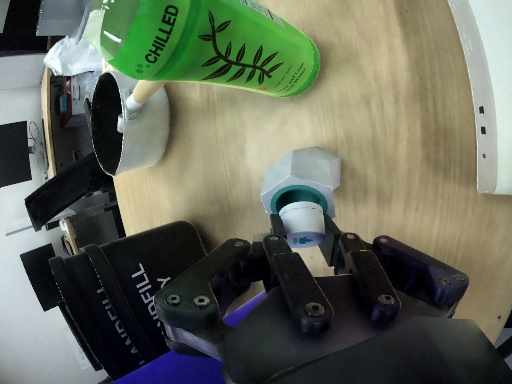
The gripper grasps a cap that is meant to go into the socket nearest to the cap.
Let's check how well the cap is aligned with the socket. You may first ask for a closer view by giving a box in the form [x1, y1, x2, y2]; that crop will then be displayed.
[270, 170, 370, 270]
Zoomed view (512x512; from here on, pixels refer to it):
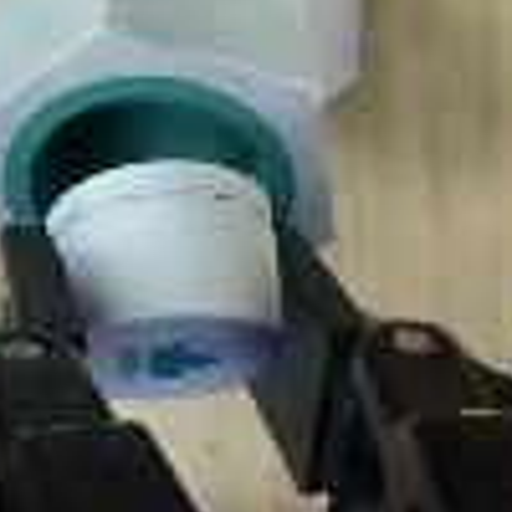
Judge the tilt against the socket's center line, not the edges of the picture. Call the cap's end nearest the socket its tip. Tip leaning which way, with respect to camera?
Toward the camera.
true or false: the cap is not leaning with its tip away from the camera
true
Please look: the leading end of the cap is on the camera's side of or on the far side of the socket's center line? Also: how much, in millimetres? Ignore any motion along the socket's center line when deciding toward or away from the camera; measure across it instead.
camera's side, 3.0 mm
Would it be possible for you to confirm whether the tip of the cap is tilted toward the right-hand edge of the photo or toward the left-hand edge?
It is tilted toward the left-hand edge.
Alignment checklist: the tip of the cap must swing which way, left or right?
right
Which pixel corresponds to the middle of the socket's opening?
(148, 191)
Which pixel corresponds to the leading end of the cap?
(158, 218)
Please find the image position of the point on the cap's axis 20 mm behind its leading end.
(169, 357)
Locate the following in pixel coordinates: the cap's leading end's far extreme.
(150, 267)
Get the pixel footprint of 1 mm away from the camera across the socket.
5.1
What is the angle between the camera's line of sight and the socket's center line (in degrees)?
44 deg
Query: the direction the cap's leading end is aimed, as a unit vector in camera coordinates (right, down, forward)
[0.02, -0.83, 0.55]
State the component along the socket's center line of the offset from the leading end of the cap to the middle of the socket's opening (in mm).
8.0 mm
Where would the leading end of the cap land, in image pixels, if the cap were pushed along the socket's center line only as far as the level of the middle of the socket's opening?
(160, 176)
